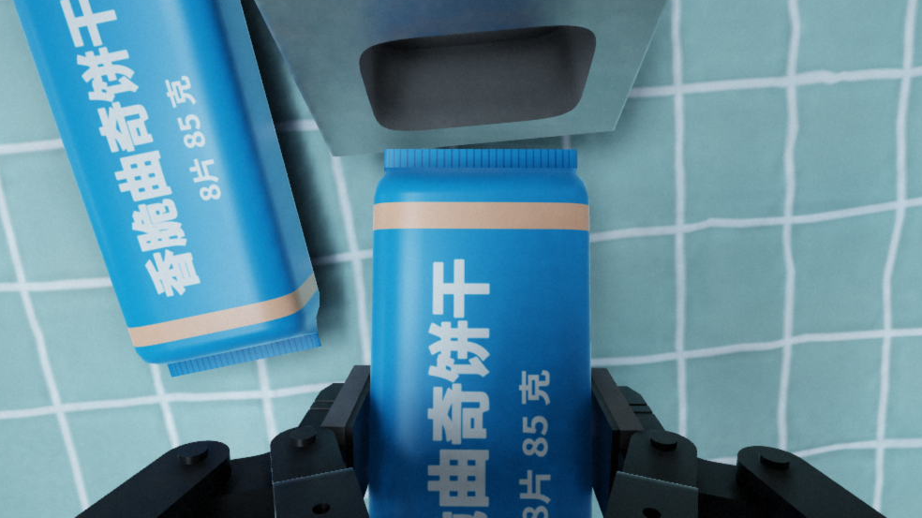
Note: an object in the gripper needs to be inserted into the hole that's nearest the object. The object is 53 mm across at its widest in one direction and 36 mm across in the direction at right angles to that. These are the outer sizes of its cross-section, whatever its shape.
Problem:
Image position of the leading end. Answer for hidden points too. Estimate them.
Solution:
(480, 149)
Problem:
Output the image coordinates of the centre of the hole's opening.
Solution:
(478, 84)
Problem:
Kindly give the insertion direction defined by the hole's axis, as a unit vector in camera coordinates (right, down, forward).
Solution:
[-0.09, -0.94, 0.33]
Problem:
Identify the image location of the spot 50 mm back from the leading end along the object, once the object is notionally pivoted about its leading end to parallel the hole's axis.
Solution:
(502, 336)
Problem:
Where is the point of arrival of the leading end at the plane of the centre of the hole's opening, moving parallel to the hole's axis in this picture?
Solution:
(477, 120)
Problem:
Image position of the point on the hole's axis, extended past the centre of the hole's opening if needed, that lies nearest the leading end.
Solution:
(481, 116)
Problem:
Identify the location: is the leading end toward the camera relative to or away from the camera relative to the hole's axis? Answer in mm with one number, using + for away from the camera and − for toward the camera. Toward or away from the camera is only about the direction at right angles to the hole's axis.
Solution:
15.9
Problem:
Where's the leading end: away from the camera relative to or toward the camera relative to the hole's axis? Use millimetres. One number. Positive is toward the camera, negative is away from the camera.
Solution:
-15.9
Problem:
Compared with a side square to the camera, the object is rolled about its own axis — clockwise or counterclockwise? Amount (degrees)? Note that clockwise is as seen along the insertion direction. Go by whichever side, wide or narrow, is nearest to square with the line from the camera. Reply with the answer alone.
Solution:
clockwise, 1°
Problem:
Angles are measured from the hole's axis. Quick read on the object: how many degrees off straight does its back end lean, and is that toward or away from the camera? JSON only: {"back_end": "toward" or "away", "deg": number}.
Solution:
{"back_end": "away", "deg": 15}
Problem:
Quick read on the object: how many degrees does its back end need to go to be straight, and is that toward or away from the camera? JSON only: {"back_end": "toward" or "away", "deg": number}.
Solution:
{"back_end": "toward", "deg": 15}
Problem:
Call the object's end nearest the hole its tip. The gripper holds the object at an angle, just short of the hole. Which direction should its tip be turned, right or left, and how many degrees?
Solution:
Left, 7 degrees
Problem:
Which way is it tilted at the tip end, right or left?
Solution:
right
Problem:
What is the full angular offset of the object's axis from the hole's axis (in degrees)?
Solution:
16°
